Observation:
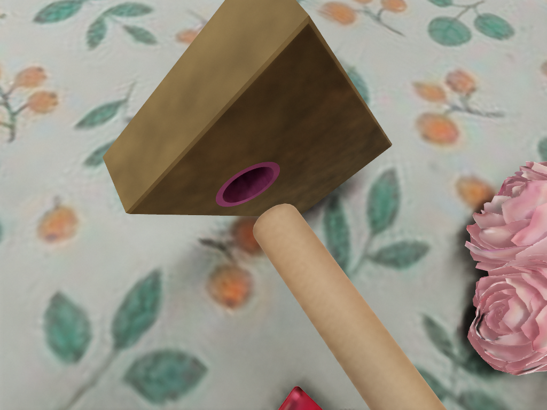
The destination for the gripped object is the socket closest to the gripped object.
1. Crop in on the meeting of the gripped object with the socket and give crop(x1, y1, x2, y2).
crop(200, 110, 480, 390)
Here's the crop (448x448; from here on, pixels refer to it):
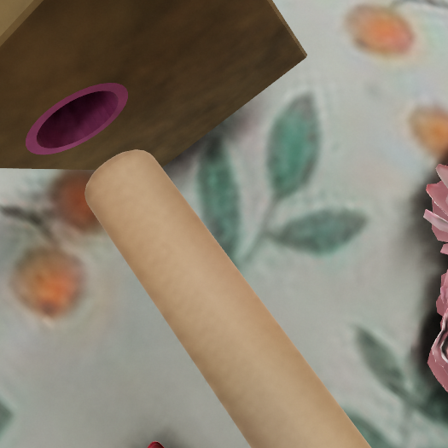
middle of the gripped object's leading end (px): (108, 163)
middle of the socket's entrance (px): (78, 120)
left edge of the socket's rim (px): (38, 144)
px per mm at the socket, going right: 4.8
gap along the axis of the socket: 13 mm
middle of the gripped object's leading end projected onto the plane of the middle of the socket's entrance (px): (77, 112)
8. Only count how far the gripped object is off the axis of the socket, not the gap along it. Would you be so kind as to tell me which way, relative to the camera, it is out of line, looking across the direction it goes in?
Toward the camera
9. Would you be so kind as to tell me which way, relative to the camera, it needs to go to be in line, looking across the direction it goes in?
Away from the camera
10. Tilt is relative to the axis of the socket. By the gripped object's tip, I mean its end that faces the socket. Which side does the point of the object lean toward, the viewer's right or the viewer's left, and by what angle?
The viewer's left, 4°
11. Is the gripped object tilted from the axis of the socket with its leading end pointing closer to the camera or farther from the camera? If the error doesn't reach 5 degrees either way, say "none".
none
